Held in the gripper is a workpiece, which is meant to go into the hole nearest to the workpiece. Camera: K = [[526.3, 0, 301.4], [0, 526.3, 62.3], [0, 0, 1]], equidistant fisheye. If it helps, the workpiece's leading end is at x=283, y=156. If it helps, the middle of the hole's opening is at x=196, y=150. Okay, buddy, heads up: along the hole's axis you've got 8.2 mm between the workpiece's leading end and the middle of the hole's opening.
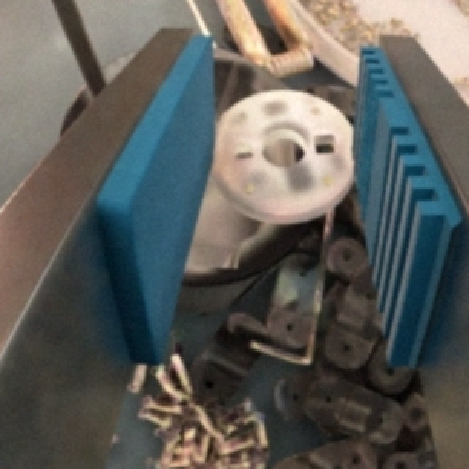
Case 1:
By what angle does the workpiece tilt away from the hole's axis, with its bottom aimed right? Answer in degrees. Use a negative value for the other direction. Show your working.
Bottom at x=283, y=156
10 mm back along its center line: x=284, y=122
If it were straight, that would be at x=300, y=128
The difference has a component of 17.5 px left
At about 6.35 px/mm, that's 17.5 / 6.35 = 2.8 mm
Its tail end leans asin(2.8 / 10) = 16° that way, so its bottom points right
=> 16
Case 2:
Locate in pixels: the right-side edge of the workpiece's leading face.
x=355, y=176
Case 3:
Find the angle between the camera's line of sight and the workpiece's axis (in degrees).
32 degrees
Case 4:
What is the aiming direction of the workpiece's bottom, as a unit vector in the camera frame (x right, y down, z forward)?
[-0.04, 0.68, 0.74]
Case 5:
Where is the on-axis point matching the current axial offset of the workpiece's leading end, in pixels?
x=202, y=128
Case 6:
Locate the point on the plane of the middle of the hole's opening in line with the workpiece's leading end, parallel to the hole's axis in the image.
x=271, y=176
